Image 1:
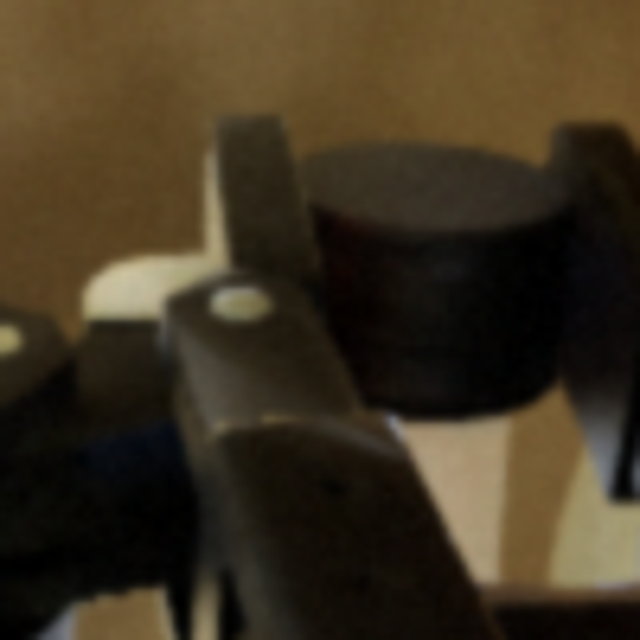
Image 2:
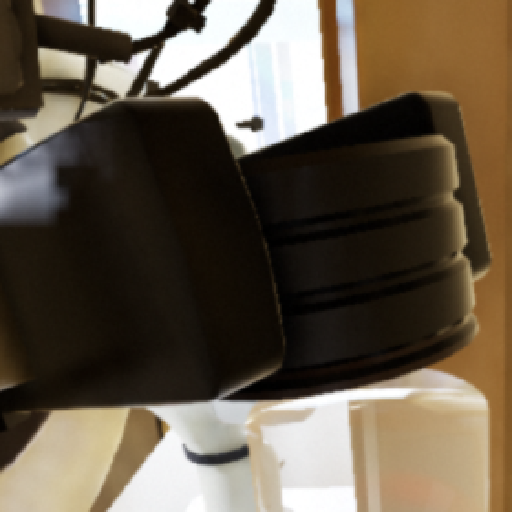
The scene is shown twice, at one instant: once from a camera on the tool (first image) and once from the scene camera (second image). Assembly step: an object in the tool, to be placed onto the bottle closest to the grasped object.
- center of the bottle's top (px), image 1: (388, 415)
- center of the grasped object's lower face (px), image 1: (412, 360)
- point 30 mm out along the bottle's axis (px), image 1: (402, 127)
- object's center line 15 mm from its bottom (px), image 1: (423, 220)
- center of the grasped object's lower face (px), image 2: (332, 349)
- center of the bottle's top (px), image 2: (368, 409)
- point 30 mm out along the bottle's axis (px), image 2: (348, 105)
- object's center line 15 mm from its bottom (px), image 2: (303, 200)
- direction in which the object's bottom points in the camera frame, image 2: [0.15, 0.96, 0.24]
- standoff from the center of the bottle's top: 7 mm
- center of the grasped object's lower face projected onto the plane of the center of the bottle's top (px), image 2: (336, 409)
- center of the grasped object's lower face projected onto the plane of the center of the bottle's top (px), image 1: (409, 423)
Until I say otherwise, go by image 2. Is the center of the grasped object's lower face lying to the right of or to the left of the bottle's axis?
left
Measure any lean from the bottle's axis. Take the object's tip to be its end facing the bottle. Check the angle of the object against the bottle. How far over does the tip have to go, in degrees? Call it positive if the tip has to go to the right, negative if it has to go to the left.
-6.1°
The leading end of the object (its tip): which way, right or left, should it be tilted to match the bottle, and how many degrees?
Left, 6.1°
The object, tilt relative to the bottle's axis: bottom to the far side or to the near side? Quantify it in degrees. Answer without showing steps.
near side, 5.1°
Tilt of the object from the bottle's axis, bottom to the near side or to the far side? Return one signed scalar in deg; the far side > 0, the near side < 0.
-5.1
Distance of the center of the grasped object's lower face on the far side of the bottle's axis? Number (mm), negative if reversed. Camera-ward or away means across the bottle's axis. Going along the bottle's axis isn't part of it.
0
